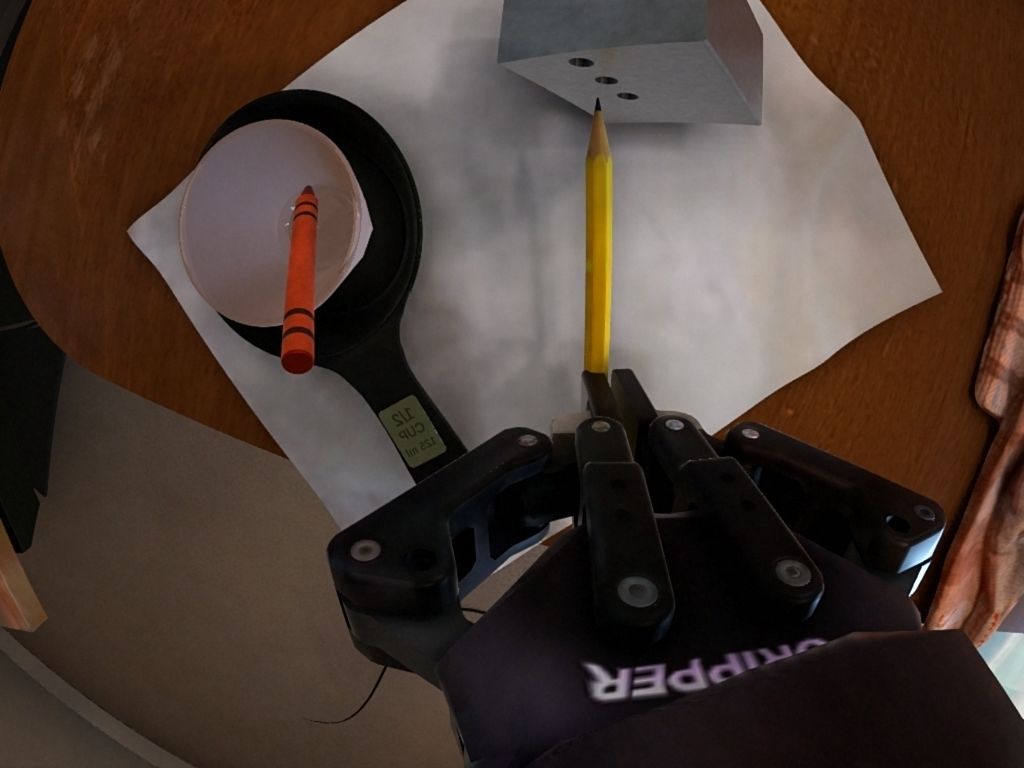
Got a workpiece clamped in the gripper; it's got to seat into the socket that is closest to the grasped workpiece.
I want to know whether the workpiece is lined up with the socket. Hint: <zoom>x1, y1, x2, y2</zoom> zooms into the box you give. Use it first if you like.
<zoom>510, 60, 660, 210</zoom>
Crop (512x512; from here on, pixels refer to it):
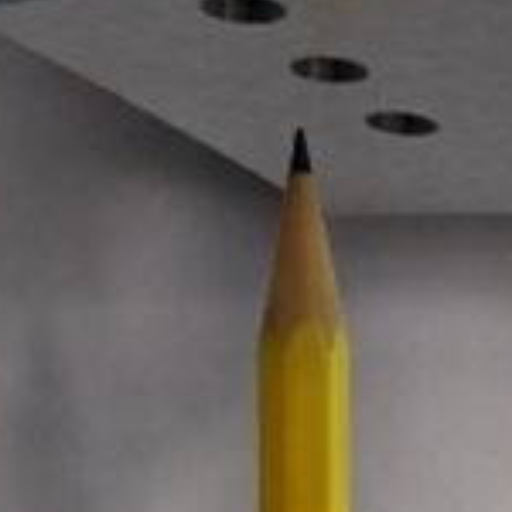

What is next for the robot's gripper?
Tilt the workpiece's back end 5° to the left and 7° toward the viewer, pivoting on its leading end. Shift the workpiece 0.002 m to the right and 0.003 m toward the viewer. Then slide it straight in.

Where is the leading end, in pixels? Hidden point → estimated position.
(299, 127)

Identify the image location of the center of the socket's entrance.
(329, 70)

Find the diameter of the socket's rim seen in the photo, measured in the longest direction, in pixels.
81

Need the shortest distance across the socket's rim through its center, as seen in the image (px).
26

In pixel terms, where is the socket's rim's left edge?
(288, 66)

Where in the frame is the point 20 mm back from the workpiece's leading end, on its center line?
(302, 351)

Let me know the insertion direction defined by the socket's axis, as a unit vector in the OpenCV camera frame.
[0.09, -0.96, -0.25]

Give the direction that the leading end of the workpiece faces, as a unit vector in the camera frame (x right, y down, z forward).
[-0.02, -0.94, -0.35]

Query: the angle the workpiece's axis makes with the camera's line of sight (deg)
79

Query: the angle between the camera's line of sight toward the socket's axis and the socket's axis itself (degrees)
70

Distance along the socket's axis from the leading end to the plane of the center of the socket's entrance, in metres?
0.005 m

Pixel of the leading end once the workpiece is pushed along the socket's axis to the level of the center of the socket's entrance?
(303, 78)
